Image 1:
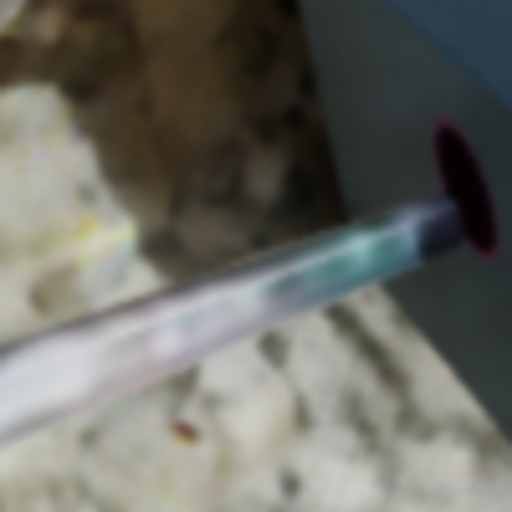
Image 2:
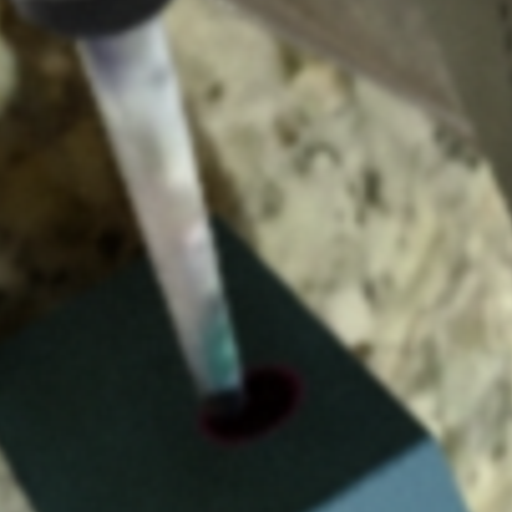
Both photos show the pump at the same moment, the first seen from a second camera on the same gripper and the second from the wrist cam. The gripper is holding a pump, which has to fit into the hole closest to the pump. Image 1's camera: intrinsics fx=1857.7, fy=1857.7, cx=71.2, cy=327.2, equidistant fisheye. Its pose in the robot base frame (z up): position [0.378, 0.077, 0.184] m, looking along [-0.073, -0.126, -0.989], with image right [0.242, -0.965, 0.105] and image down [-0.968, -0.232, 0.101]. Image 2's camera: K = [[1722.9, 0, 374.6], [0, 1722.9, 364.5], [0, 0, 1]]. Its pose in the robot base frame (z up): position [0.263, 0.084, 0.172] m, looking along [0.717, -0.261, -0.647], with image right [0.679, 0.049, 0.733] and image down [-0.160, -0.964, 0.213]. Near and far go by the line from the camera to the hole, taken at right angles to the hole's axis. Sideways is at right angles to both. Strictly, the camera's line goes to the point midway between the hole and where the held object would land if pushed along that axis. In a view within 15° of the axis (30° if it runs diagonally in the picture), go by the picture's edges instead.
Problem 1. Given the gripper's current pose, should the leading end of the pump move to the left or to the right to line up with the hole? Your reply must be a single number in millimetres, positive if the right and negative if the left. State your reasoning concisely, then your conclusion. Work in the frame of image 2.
Leading end at (226,407), hole at (250,404)
Gap along the axis ≈ 0.9 mm
Pushed straight in, it lands at (229,413)
Its miss has a component of 23.0 px to the left
Scale that way ≈ 9.39 px/mm
Offset = 23.0 / 9.39 = 2.4 mm
Answer: +2.4

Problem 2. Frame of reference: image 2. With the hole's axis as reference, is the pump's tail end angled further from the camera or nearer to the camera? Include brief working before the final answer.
If it were straight, the pump would be seen about 53° from end-on
It's seen about 41° from end-on
Its tail end leans 53 - 41 = 12° nearer to the camera, so its leading end points further from the camera
Answer: nearer

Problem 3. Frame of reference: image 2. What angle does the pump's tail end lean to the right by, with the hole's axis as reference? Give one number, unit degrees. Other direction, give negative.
+8
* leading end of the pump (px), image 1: (456,216)
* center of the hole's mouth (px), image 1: (465,189)
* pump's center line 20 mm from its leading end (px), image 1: (243,301)
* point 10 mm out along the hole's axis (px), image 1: (349,231)
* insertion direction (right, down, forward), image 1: [0.94, -0.34, 0.07]
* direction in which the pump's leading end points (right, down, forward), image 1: [0.88, -0.34, 0.32]
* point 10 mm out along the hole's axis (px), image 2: (214,335)
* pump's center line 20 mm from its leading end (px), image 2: (187,279)
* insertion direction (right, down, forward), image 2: [0.33, 0.72, 0.61]
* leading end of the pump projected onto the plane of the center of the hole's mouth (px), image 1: (466,212)
